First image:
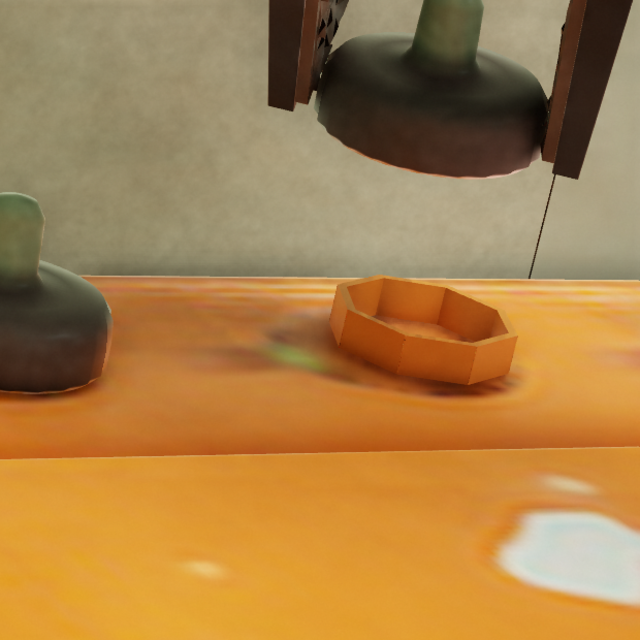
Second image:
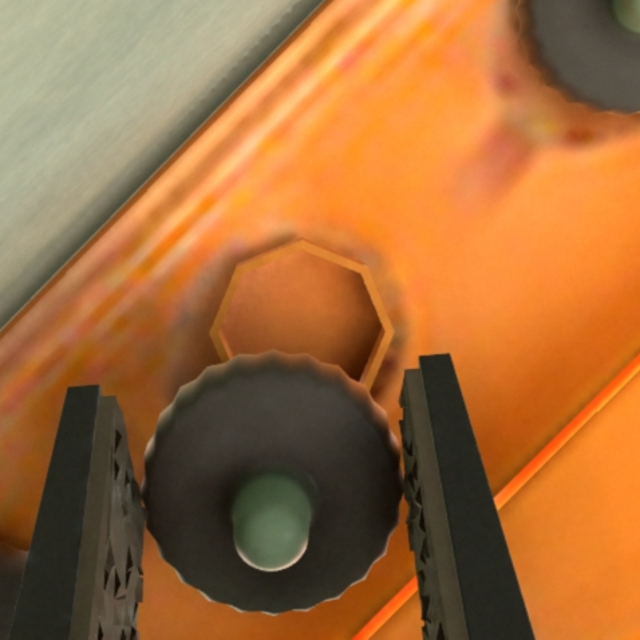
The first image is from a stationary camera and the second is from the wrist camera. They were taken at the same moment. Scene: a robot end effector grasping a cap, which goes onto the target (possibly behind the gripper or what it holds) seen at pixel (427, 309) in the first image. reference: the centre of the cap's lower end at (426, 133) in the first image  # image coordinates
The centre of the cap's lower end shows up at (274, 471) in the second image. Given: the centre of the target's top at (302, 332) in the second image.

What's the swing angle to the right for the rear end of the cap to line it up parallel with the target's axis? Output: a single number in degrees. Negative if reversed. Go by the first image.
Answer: 1
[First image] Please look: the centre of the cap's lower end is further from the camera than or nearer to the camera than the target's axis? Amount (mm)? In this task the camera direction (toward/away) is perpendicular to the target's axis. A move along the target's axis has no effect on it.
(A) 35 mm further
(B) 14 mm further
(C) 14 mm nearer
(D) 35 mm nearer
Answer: C
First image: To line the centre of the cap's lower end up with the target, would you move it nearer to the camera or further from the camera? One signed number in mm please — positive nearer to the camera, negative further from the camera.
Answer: -14
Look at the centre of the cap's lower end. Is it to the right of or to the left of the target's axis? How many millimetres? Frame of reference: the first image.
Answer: Left, 7 mm
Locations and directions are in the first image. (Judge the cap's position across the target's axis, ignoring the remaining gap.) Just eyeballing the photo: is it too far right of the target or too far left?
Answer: It's too far left.
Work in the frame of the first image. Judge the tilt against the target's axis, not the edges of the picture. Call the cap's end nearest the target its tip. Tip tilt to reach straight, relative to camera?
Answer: 6° toward the camera.
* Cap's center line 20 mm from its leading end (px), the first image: (451, 13)
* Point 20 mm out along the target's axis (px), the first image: (454, 194)
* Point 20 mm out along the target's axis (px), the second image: (303, 353)
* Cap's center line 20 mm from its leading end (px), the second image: (271, 529)
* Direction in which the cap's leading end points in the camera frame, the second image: [-0.05, -0.19, 0.98]
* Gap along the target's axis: 32 mm
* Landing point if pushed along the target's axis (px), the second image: (276, 419)
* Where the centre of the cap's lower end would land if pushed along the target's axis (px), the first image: (381, 326)
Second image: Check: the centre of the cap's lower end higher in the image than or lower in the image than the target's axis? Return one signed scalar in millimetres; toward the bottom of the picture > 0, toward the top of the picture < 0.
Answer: 14
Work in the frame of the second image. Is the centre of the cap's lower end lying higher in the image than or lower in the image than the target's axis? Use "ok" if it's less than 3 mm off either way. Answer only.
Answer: Lower
